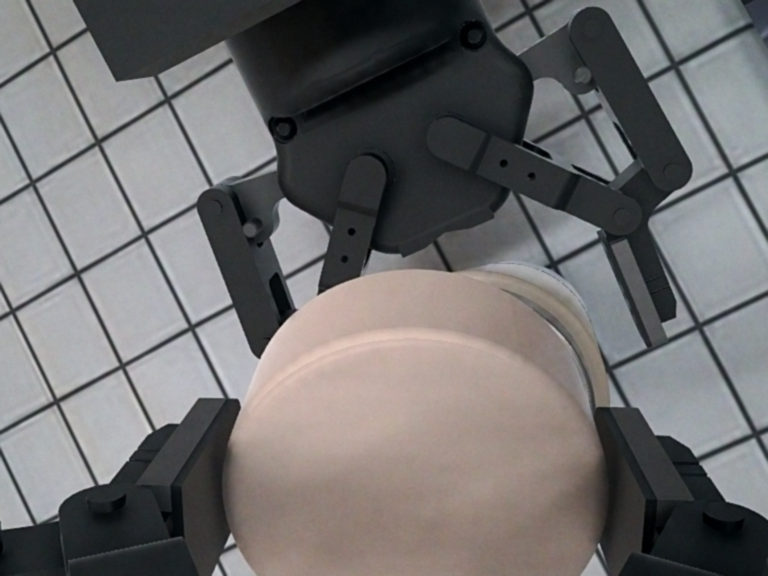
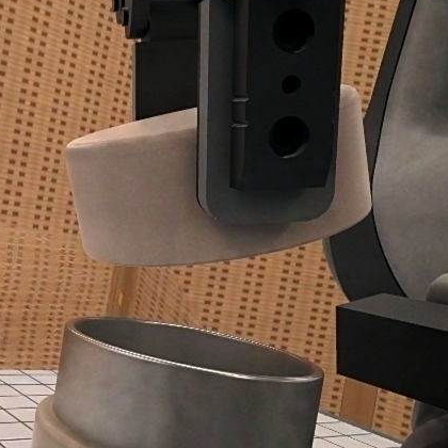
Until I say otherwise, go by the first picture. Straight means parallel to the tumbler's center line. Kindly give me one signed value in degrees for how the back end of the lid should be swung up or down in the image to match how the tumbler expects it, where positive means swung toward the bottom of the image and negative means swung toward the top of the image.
-21°
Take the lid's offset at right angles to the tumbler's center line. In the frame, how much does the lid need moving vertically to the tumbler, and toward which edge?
4.3 mm, toward the bottom edge
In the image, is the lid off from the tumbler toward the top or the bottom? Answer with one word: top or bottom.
top
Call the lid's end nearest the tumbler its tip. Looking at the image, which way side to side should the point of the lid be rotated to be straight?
Right
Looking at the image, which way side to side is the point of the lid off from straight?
Left
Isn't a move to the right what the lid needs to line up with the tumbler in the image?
Yes
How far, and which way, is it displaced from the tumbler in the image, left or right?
5.9 mm left
